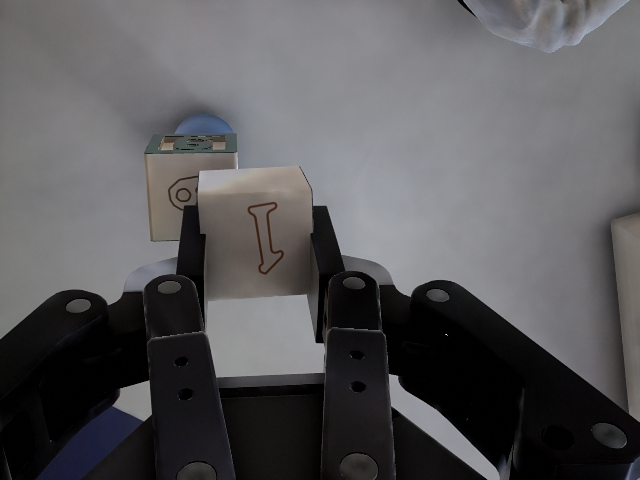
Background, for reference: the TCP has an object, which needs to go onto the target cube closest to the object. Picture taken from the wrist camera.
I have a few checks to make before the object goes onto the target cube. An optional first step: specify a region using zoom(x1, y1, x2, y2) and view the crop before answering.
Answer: zoom(50, 60, 360, 370)
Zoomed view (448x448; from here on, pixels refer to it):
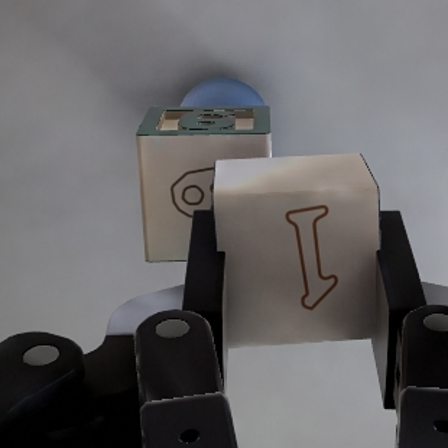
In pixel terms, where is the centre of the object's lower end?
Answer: (292, 224)
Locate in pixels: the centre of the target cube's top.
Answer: (206, 199)
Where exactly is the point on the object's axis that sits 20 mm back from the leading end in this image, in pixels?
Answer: (295, 253)
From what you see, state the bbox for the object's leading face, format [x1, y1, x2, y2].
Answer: [214, 151, 365, 294]
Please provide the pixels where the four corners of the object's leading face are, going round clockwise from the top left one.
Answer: (214, 158), (360, 151), (365, 285), (226, 294)
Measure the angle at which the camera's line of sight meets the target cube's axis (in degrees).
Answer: 16
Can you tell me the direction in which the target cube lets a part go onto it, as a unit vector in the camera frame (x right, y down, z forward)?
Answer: [-0.12, -0.34, 0.93]
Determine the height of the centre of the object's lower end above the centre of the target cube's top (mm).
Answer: 16.1
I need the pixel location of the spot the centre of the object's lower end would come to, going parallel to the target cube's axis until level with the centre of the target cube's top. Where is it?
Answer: (290, 203)
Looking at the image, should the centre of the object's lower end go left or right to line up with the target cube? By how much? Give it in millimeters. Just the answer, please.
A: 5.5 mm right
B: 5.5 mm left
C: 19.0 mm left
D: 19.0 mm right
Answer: C
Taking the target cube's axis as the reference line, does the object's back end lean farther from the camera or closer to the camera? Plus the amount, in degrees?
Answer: 1 deg closer
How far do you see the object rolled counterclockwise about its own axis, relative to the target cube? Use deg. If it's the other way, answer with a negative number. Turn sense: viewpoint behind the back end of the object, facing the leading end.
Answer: 2
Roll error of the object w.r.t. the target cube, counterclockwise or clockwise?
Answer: counterclockwise
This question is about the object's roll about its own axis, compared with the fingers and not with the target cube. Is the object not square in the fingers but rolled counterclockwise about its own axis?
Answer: yes
